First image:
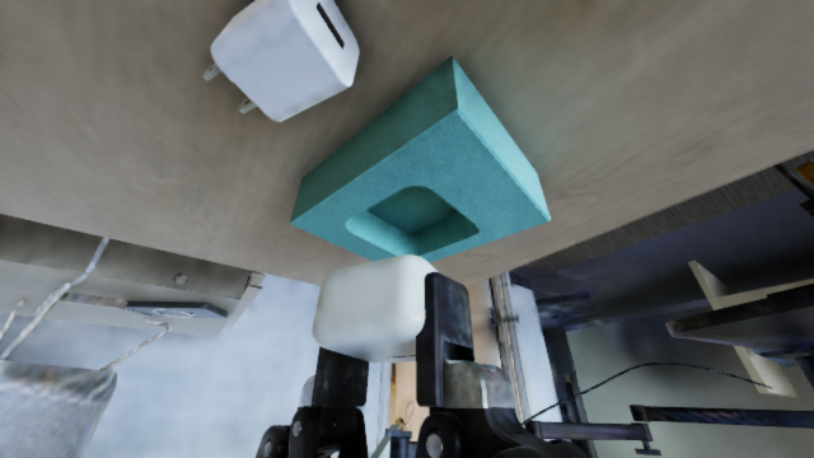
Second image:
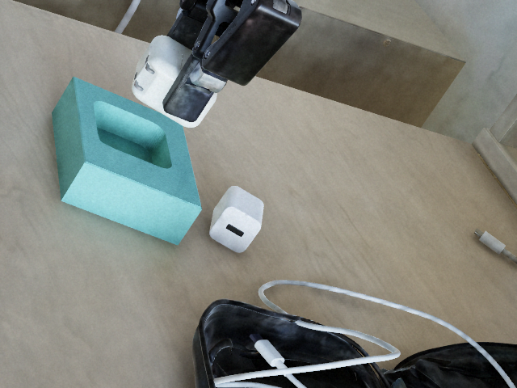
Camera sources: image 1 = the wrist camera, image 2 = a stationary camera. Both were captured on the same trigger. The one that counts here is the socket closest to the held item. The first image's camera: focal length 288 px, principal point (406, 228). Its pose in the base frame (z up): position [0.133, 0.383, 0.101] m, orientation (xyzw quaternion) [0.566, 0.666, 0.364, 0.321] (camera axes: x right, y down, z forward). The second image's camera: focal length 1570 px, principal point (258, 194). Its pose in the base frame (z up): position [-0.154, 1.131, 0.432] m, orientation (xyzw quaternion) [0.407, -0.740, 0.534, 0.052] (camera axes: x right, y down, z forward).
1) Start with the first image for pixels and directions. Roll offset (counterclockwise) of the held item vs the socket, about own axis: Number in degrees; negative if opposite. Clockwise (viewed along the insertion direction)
-13
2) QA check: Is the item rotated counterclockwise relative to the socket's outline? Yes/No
No
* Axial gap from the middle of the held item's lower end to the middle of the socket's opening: 26.7 mm
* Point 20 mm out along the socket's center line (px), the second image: (148, 108)
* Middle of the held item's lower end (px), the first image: (394, 280)
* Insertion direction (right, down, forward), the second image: [-0.51, 0.75, 0.43]
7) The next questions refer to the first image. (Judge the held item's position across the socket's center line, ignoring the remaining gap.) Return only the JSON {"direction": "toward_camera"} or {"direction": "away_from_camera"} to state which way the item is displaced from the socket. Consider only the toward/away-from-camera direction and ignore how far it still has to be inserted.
{"direction": "toward_camera"}
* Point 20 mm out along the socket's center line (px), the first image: (411, 267)
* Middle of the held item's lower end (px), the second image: (163, 100)
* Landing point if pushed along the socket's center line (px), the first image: (396, 225)
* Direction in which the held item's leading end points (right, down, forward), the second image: [-0.54, 0.73, 0.42]
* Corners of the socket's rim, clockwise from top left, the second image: (92, 96), (163, 126), (173, 172), (98, 142)
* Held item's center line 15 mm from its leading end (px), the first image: (392, 316)
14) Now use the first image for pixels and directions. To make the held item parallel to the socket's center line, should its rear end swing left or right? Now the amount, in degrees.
1° right
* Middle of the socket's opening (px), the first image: (411, 228)
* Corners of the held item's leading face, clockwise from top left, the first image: (324, 269), (416, 247), (457, 289), (379, 302)
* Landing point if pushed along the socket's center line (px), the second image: (141, 134)
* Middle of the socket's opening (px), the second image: (132, 134)
